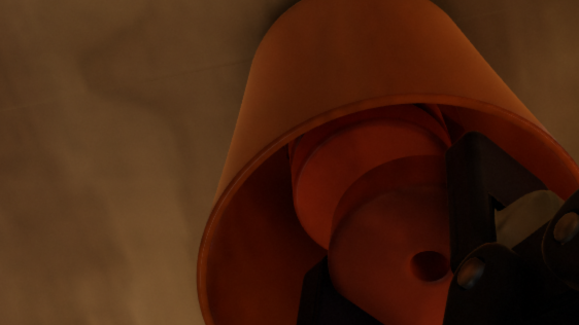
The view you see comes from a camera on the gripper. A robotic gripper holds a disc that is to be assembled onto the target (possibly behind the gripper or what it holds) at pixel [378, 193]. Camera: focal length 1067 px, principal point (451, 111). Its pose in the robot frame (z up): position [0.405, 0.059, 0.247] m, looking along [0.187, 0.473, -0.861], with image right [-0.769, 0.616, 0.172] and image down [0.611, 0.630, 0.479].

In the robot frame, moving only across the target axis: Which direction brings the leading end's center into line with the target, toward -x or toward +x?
+x
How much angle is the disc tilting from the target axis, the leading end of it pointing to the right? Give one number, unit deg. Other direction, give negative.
9.5
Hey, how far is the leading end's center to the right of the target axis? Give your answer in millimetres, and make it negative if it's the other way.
8.1
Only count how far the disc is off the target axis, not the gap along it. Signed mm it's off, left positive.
-8.1 mm
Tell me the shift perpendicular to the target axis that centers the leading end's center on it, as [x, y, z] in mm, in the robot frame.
[11.2, 3.5, 0.0]
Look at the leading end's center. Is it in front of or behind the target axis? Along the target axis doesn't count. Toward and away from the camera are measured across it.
in front
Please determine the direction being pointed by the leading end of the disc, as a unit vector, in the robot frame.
[-0.15, 0.07, -0.99]
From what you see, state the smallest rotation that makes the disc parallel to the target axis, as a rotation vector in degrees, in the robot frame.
[-4, -9, 0]
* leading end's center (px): (429, 232)
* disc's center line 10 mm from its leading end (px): (428, 266)
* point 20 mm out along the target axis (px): (390, 247)
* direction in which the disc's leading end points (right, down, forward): [-0.01, -0.52, 0.85]
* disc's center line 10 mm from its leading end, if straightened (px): (437, 264)
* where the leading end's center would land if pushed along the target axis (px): (407, 152)
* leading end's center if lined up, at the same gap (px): (396, 277)
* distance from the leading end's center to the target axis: 11.8 mm
